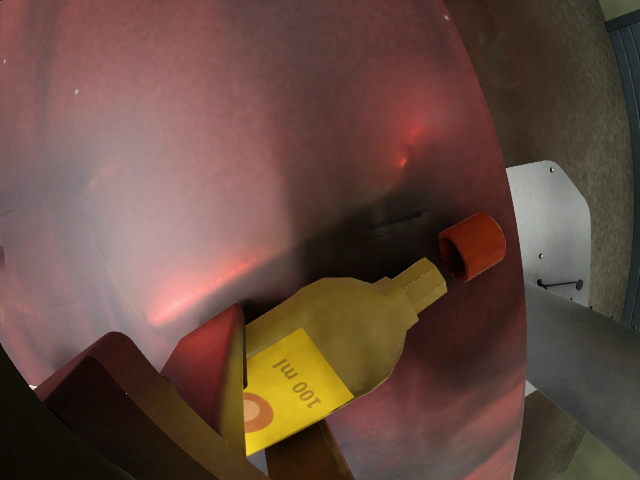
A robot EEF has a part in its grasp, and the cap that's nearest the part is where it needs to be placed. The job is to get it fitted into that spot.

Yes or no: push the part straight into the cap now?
No. Swing the part's tail end 8 degrees up in the image, pivoting on its leading end. Move the part 2 mm up in the image and 2 mm towards the camera. Then slide it straight in.

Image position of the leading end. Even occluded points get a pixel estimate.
(433, 275)

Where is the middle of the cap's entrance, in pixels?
(451, 258)

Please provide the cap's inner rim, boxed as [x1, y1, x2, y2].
[438, 236, 465, 279]

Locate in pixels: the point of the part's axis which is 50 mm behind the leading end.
(316, 354)

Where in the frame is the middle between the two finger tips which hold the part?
(253, 378)

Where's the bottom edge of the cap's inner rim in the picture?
(462, 279)

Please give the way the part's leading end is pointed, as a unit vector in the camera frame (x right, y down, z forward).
[0.84, -0.54, 0.08]

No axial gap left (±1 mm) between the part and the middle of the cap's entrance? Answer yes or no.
no

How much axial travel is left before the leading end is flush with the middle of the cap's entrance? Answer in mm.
9 mm

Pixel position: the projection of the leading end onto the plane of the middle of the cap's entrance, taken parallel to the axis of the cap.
(453, 264)

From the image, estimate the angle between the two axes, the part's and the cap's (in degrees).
8 degrees
